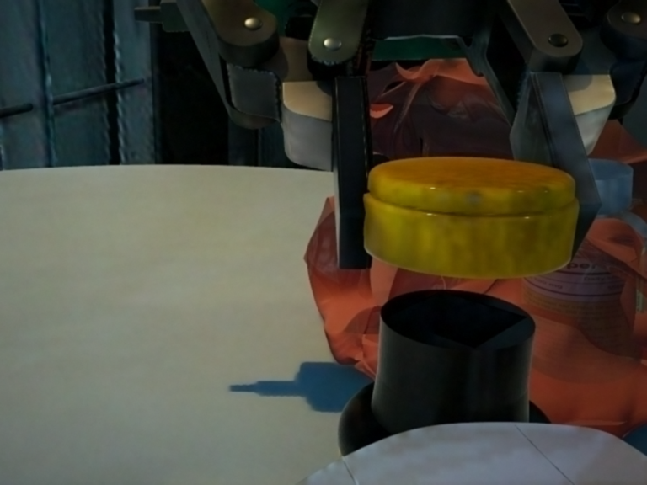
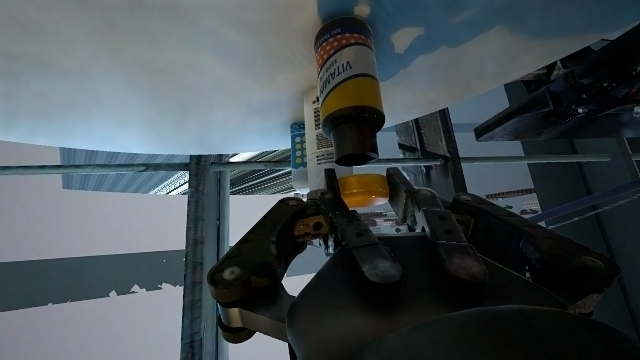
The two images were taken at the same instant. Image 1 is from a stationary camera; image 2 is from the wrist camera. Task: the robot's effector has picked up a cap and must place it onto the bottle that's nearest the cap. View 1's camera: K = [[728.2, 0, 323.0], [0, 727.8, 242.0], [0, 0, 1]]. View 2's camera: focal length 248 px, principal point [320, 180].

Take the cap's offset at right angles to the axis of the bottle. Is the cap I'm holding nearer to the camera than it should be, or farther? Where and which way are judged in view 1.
It's nearer than it should be.
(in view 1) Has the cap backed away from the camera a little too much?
No
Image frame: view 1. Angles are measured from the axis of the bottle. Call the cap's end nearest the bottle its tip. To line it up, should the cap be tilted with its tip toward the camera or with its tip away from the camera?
Tilt it 2° with its tip away from the camera.
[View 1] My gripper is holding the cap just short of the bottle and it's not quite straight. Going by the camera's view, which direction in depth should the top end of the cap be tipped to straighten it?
Toward the camera
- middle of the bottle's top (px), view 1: [456, 316]
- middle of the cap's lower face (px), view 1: [465, 247]
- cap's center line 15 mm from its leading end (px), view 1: [469, 172]
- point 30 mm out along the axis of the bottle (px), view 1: [468, 174]
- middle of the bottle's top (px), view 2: [356, 160]
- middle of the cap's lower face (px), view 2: [358, 182]
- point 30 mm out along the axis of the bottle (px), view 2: [361, 201]
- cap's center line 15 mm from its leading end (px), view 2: [360, 202]
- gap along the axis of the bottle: 15.8 mm
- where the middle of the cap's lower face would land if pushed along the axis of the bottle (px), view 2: [356, 161]
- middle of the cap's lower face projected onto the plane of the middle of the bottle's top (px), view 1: [459, 320]
